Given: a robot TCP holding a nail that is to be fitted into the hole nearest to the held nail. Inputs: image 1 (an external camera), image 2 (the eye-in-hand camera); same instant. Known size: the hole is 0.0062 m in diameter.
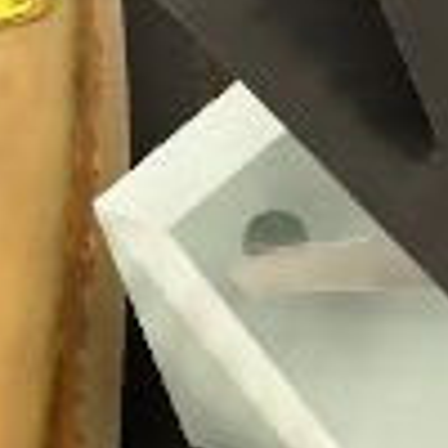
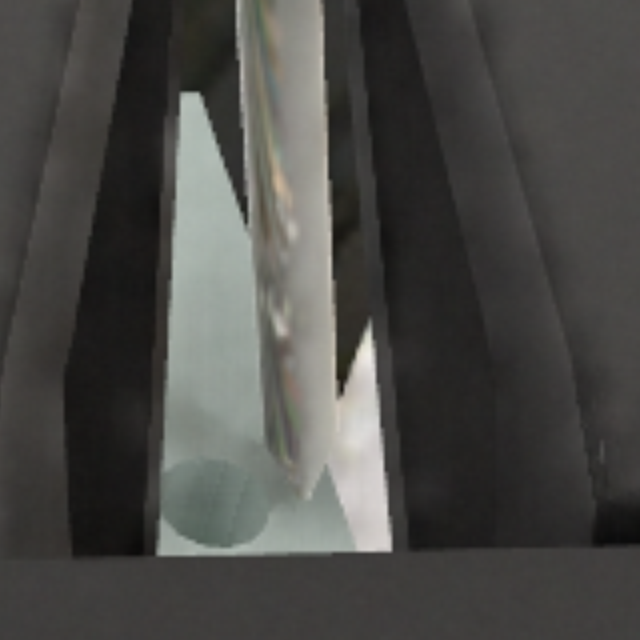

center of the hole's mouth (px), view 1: (275, 242)
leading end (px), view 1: (233, 273)
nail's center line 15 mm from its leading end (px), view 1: (310, 268)
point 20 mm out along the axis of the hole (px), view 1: (335, 260)
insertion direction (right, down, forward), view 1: [-0.16, -0.21, 0.96]
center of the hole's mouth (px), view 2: (213, 502)
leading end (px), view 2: (303, 495)
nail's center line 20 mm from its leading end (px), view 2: (290, 228)
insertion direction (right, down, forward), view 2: [-0.21, 0.78, 0.59]
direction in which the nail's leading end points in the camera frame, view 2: [0.03, 0.79, 0.62]
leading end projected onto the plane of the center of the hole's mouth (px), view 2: (301, 502)
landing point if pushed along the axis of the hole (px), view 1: (232, 273)

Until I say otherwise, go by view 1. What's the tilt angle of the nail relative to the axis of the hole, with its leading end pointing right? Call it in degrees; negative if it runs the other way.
-12

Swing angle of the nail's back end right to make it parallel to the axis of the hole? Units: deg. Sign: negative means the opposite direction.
-12

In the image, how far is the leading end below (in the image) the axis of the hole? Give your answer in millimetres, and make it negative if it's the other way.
3

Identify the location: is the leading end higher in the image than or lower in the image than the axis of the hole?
lower

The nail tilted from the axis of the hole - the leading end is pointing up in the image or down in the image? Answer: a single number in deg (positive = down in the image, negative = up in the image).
6

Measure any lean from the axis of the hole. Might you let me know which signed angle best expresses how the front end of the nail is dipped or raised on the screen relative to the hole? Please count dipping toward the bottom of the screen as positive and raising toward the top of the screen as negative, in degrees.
+6°

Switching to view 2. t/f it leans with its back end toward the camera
true
